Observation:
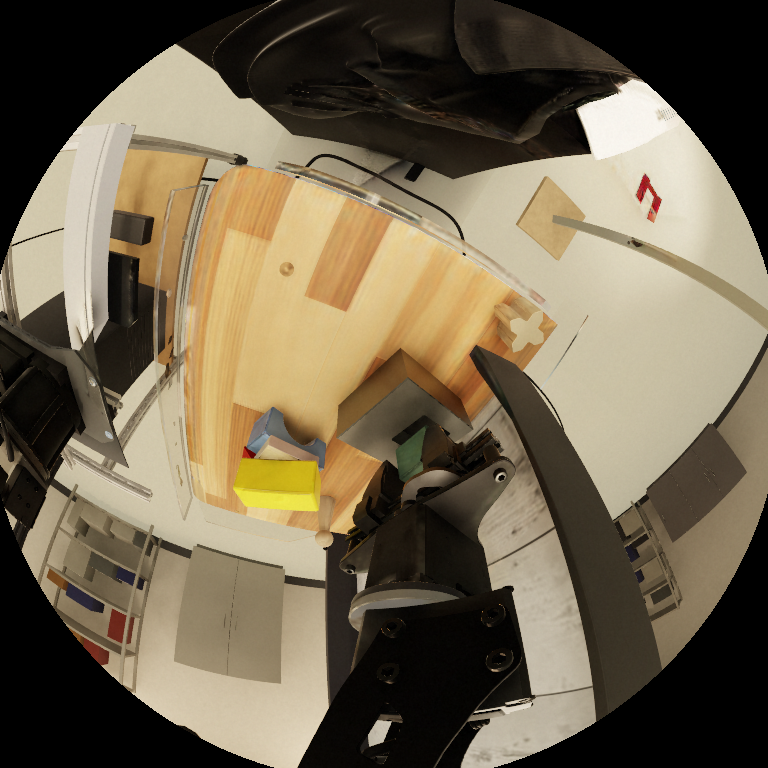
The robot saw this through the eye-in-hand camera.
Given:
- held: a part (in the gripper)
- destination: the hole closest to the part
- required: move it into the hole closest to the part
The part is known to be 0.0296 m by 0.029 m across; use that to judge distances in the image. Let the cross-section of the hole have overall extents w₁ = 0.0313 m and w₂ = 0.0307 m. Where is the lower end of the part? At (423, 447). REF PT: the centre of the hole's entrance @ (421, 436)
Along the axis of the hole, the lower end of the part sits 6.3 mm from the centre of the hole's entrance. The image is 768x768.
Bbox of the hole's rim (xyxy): [390, 414, 451, 455]
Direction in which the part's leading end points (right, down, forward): [-0.06, -0.43, 0.90]
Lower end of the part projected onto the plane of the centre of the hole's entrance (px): (422, 441)
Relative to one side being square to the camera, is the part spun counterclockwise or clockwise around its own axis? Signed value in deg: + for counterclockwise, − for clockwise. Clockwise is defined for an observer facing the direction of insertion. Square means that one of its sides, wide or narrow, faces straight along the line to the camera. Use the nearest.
29.0
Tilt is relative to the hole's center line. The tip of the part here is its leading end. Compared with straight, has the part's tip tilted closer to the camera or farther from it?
Farther from the camera.
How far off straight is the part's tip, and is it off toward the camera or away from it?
11.7°, away from the camera
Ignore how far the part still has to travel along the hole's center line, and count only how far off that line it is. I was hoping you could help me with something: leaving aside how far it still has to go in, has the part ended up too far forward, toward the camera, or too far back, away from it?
back
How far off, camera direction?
4.8 mm too far from the camera.
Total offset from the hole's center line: 4.8 mm
